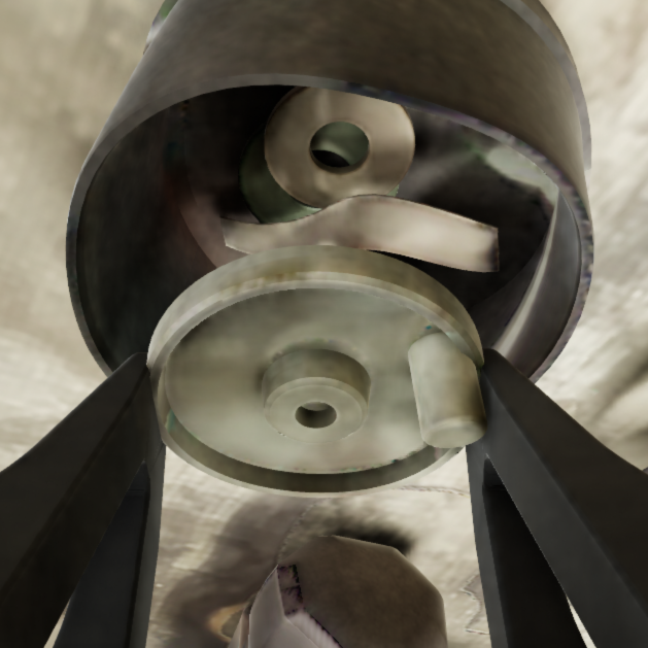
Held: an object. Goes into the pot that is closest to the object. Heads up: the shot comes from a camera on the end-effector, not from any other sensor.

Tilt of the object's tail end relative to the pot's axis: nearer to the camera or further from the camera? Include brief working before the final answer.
If it were straight, the object would be seen about 46° from end-on
It's seen about 47° from end-on
Its tail end leans 47 - 46 = 1° further from the camera, so its leading end points nearer to the camera
=> Further

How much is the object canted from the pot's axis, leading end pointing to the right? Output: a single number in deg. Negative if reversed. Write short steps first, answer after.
Leading end at (315, 369)
10 mm back along its center line: (314, 428)
If it were straight, that would be at (315, 427)
The difference has a component of 1.4 px to the left
At about 8.0 px/mm, that's 1.4 / 8.0 = 0.2 mm
Its tail end leans asin(0.2 / 10) = 1° that way, so its leading end points to the right
=> 1

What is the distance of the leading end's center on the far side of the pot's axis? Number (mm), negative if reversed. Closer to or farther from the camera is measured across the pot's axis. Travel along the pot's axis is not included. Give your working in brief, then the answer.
Leading end at (315, 369), pot at (317, 315)
Gap along the axis ≈ 7.5 mm
Pushed straight in, it lands at (314, 330)
Its miss has a component of 15.4 px further from the camera
Scale that way ≈ 5.32 px/mm
Offset = 15.4 / 5.32 = 2.9 mm
=> 2.9

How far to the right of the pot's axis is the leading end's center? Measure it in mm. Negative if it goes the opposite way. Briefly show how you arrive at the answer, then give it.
Leading end at (315, 369), pot at (317, 315)
Gap along the axis ≈ 7.5 mm
Pushed straight in, it lands at (314, 330)
Its miss has a component of 2.8 px to the left
Scale that way ≈ 7.27 px/mm
Offset = 2.8 / 7.27 = 0.4 mm
=> -0.4

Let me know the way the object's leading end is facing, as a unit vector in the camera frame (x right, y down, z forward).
[0.01, -0.70, 0.72]
